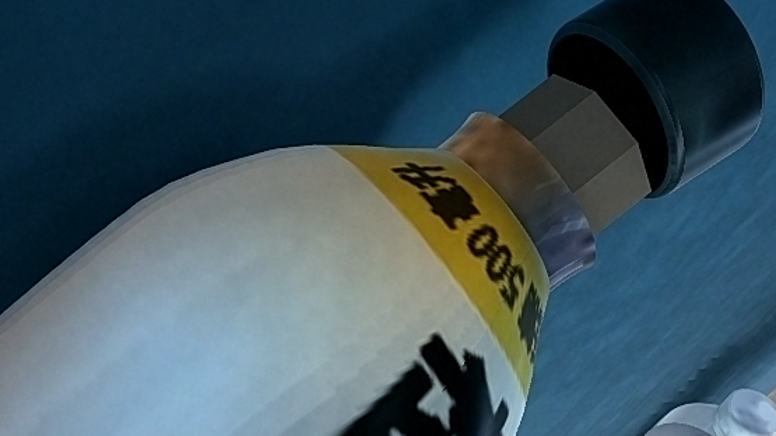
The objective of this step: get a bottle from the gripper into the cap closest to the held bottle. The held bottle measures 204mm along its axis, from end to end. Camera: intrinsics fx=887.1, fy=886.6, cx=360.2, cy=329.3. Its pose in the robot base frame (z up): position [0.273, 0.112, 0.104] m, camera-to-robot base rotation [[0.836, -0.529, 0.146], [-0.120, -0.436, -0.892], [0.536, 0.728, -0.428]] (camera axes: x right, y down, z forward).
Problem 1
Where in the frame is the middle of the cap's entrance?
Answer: (605, 116)
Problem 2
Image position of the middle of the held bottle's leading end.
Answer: (593, 141)
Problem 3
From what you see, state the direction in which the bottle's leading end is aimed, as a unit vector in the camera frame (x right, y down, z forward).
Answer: [0.78, -0.62, 0.08]
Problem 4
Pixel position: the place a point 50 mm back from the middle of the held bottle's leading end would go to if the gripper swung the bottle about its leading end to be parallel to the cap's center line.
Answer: (319, 314)
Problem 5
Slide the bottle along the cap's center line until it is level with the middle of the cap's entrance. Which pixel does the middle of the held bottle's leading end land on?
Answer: (603, 135)
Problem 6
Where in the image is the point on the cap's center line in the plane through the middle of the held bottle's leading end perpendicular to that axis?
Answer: (594, 123)
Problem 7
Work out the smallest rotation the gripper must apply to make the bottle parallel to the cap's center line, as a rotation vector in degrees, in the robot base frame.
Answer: [0, -3, -6]
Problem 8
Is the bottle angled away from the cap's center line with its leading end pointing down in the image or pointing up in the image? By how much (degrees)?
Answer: up, 5.8°
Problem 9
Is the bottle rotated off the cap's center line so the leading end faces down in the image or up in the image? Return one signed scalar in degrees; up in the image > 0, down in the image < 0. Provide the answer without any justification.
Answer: +5.8
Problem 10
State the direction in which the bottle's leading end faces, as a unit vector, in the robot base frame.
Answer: [0.99, 0.10, -0.06]
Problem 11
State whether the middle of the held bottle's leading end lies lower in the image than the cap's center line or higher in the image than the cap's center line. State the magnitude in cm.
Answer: lower, 0.2 cm
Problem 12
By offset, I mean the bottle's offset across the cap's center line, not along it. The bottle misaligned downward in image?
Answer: Yes
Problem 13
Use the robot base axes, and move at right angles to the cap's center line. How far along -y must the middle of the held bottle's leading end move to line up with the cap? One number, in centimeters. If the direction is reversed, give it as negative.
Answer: -0.4
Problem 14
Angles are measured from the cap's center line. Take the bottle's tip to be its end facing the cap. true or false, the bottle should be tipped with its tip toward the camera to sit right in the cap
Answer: false
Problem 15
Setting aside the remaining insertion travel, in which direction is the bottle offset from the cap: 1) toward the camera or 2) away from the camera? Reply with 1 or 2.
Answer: 2
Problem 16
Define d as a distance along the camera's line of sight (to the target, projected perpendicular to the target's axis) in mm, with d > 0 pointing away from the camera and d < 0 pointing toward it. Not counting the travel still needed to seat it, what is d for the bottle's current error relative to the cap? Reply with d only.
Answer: 3
